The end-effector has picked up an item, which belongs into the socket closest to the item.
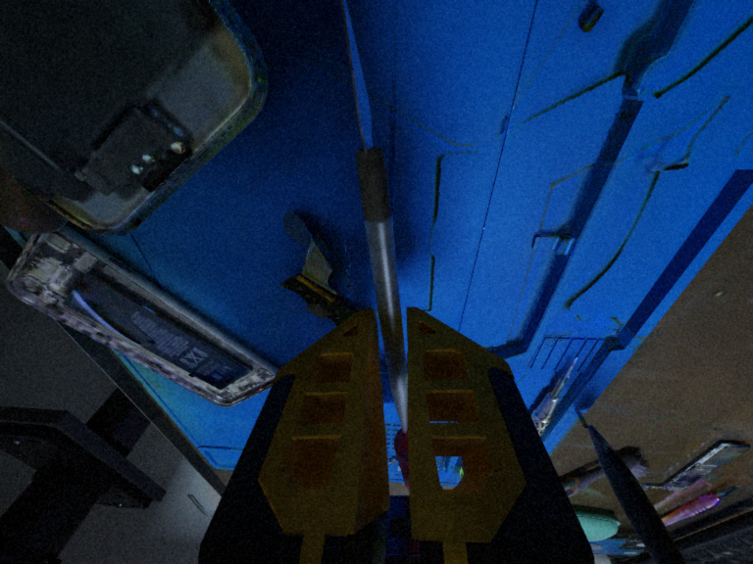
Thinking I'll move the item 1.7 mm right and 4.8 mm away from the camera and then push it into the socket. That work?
No. That move goes the wrong way. Tilt the item's back end 3° left, pivoting on its leading end. Shift the item 1.7 mm right and 4.8 mm toward the camera. Then guide it straight in.

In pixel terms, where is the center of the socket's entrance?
(411, 442)

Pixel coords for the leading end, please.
(405, 431)

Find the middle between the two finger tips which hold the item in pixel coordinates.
(391, 316)

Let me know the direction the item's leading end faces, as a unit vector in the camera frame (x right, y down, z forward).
[0.12, 0.82, 0.56]

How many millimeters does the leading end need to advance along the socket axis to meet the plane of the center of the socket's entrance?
1.9 mm

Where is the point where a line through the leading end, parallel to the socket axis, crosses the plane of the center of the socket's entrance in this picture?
(405, 433)

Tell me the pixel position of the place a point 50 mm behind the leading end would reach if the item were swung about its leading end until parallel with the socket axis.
(391, 370)
